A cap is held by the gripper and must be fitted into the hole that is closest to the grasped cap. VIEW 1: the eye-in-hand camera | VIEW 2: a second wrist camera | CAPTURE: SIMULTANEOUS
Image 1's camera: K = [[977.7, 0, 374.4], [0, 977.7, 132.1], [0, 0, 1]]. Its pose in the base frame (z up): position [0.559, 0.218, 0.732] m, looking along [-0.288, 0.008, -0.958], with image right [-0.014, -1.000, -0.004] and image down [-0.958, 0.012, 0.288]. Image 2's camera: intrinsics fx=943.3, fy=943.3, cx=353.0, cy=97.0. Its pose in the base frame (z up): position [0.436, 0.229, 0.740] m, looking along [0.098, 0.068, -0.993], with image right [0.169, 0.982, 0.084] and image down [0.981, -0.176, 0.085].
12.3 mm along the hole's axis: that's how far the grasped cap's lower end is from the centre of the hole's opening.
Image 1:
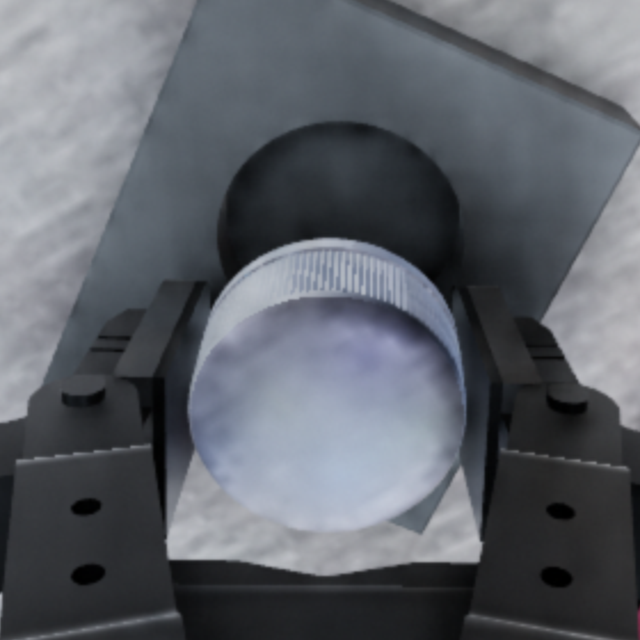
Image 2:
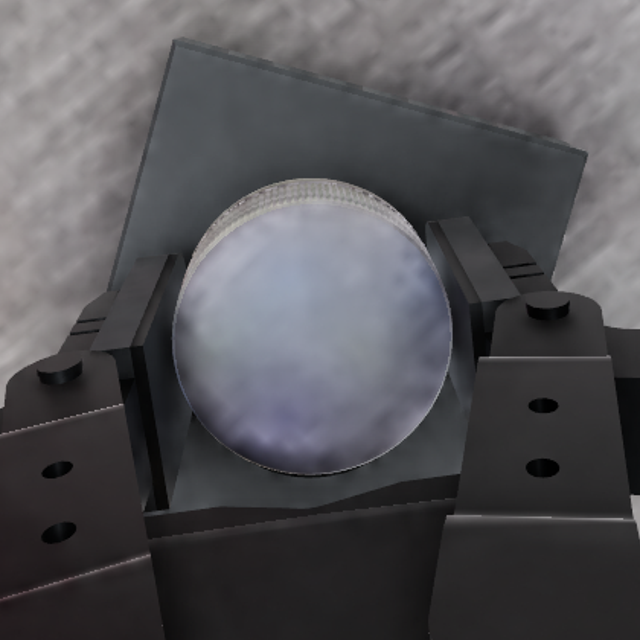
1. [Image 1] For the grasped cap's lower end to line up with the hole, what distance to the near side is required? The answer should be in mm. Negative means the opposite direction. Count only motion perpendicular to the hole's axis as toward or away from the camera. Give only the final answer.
+14.2
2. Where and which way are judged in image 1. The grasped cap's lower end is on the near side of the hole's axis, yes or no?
no
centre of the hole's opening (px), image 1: (340, 240)
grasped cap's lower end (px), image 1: (331, 354)
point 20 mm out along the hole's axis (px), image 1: (335, 294)
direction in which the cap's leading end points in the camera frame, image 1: [-0.01, -0.30, 0.95]
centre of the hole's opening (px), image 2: (314, 362)
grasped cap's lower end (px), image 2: (310, 303)
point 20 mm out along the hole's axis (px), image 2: (320, 411)
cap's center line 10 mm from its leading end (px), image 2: (312, 323)
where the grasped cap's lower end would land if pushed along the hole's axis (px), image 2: (308, 281)
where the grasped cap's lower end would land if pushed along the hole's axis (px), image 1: (334, 317)
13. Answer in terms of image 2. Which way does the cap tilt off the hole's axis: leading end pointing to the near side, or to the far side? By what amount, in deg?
far side, 1°
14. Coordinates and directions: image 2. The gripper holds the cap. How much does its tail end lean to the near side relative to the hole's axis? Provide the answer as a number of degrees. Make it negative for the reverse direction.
+1
